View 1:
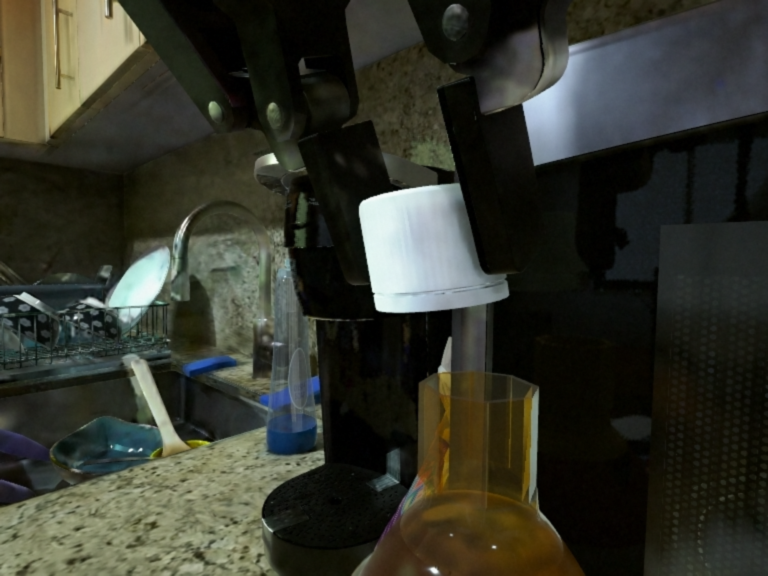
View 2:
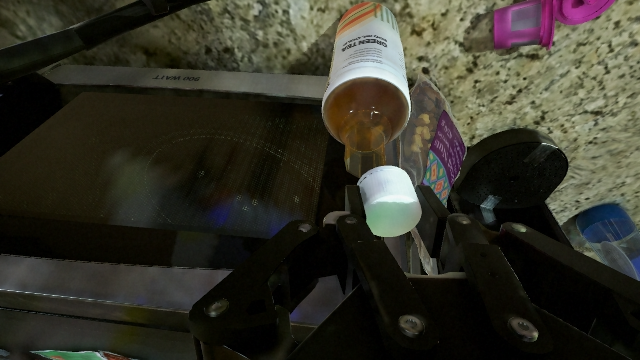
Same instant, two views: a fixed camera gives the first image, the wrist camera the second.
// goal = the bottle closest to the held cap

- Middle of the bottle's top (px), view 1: [478, 384]
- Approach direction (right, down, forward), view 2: [0.11, -0.71, 0.70]

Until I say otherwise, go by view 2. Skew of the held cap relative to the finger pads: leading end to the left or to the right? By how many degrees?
0 deg
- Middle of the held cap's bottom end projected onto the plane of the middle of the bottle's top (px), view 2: [382, 165]
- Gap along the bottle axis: 18 mm
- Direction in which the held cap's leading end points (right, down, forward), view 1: [0.12, 0.99, 0.09]

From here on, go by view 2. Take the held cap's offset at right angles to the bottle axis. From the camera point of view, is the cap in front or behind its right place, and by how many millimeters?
Behind, 2 mm

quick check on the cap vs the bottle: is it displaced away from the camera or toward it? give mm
away from the camera, 2 mm
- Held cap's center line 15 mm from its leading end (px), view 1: [434, 237]
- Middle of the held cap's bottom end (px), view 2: [383, 187]

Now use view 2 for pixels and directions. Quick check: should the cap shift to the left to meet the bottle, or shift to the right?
It should shift to the left.

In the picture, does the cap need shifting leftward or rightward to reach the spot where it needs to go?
It needs shifting leftward.

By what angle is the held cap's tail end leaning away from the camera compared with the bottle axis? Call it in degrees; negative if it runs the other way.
-5

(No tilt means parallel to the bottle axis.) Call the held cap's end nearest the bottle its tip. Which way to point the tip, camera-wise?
Toward the camera.
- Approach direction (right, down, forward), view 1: [-0.01, 1.00, 0.05]
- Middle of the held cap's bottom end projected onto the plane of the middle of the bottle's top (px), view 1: [440, 376]
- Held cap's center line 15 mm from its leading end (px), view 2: [386, 206]
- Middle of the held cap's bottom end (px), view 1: [441, 301]
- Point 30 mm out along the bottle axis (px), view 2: [365, 201]

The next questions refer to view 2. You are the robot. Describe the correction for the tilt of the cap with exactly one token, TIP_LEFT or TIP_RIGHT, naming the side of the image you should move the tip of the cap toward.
TIP_RIGHT

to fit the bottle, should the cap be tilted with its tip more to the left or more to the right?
right
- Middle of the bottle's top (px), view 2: [365, 163]
